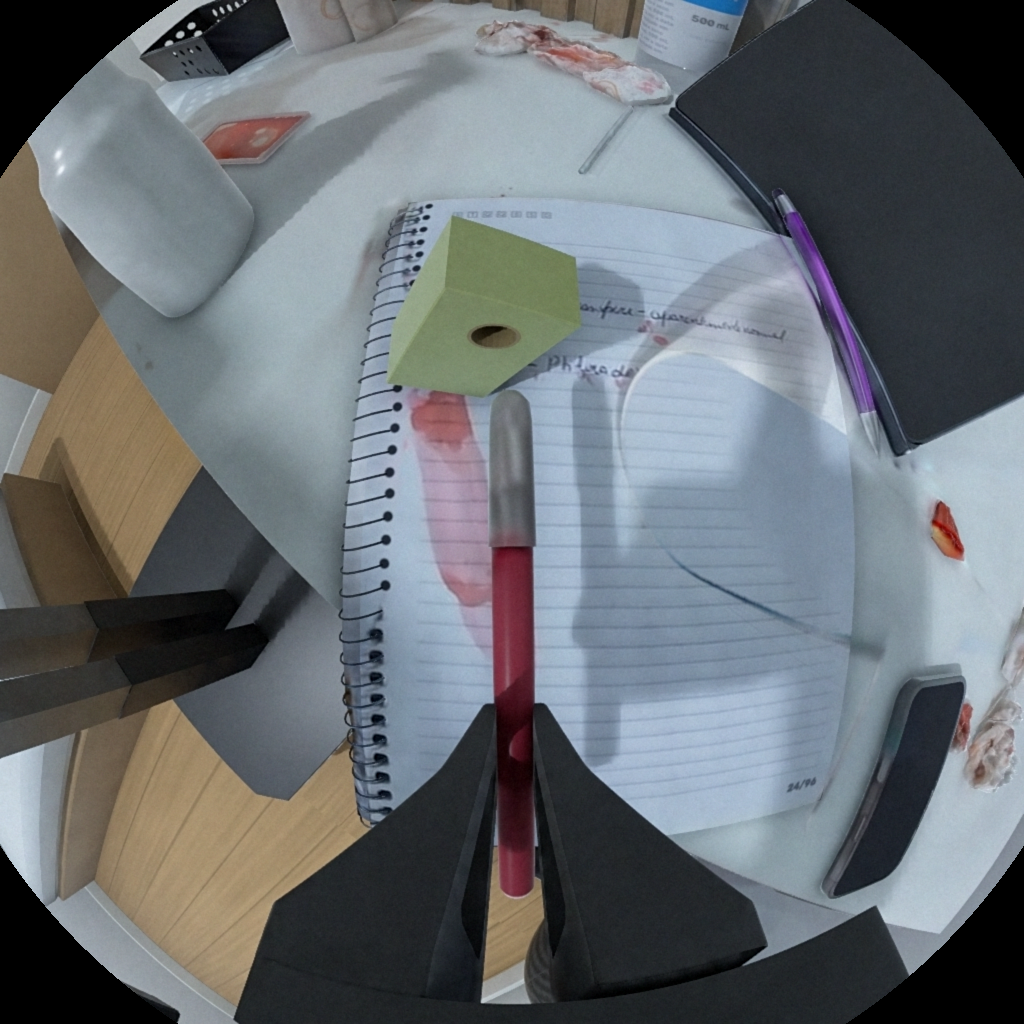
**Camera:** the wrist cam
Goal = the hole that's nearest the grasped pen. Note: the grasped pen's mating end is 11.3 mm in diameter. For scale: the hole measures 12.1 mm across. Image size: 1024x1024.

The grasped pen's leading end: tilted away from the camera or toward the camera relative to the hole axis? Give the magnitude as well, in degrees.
2° away
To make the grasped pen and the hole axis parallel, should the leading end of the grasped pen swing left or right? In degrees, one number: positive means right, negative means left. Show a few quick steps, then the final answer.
Leading end at (510, 392)
50 mm back along its center line: (512, 585)
If it were straight, that would be at (509, 585)
The difference has a component of 2.9 px right
At about 4.06 px/mm, that's 2.9 / 4.06 = 0.7 mm
Its rear end leans asin(0.7 / 50) = 1° that way, so its leading end points left
=> 1
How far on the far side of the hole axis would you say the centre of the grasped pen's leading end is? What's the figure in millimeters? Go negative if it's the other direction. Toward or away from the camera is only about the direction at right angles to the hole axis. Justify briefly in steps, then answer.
Leading end at (510, 392), hole at (494, 337)
Gap along the axis ≈ 13.9 mm
Pushed straight in, it lands at (510, 346)
Its miss has a component of 9.0 px away from the camera
Scale that way ≈ 1.73 px/mm
Offset = 9.0 / 1.73 = 5.2 mm
=> 5.2
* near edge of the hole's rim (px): (493, 325)
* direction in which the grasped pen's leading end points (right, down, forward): [-0.01, -0.99, 0.13]
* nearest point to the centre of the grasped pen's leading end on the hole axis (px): (493, 384)
